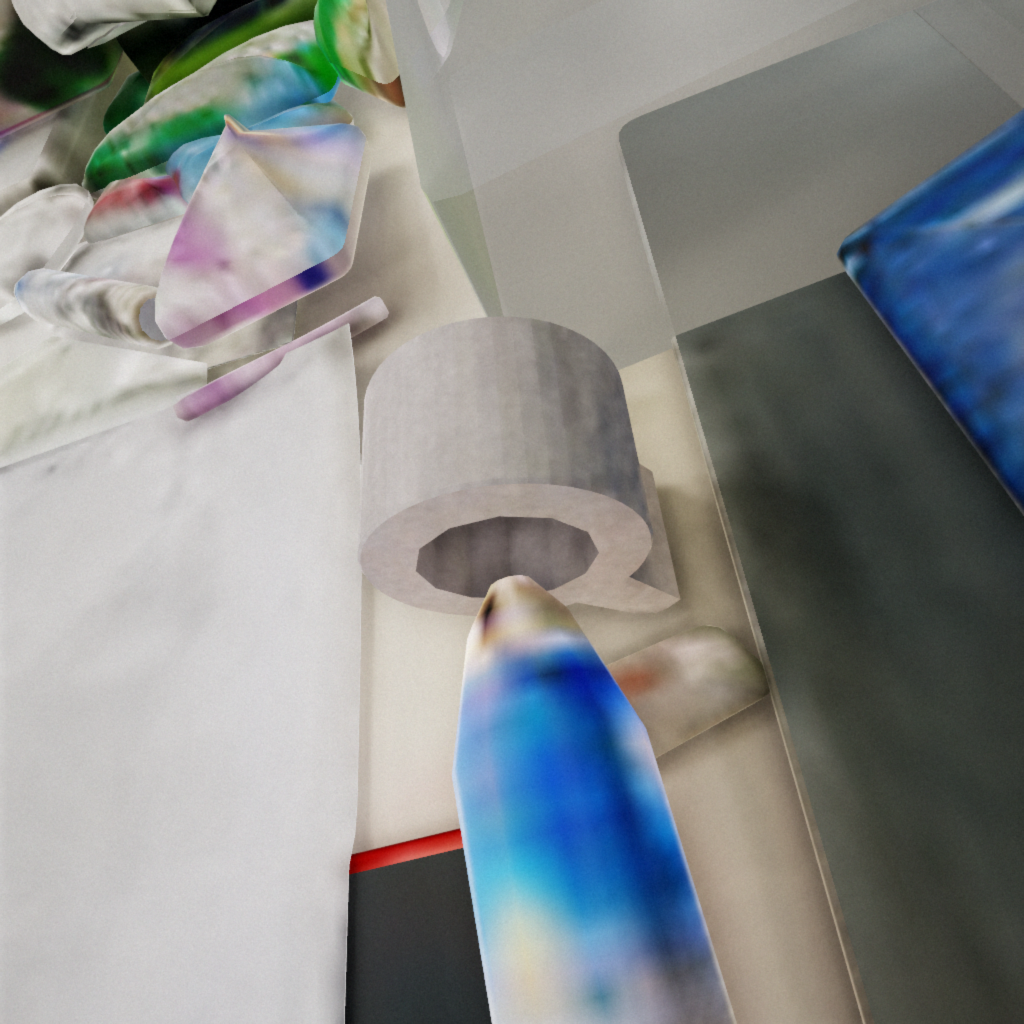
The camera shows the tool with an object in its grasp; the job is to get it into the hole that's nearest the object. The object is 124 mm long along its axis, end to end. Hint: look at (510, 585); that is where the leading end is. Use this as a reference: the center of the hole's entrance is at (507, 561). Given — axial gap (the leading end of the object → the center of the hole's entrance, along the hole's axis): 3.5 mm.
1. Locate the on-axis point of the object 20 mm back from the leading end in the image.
(544, 731)

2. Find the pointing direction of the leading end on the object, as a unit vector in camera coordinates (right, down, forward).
[-0.21, -0.85, 0.49]

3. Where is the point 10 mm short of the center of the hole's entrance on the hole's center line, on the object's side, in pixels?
(512, 629)

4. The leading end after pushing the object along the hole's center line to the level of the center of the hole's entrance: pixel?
(508, 562)

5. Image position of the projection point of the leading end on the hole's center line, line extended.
(508, 584)

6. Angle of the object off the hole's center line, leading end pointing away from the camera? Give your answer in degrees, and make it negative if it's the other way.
-1

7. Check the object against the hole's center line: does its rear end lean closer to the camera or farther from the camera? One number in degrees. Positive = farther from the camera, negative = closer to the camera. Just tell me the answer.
1

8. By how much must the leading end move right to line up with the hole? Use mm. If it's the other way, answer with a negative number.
-0.2

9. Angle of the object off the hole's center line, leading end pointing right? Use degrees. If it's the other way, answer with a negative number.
-8

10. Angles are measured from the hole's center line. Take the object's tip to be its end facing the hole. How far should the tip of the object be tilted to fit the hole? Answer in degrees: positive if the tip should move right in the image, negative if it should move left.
+8°
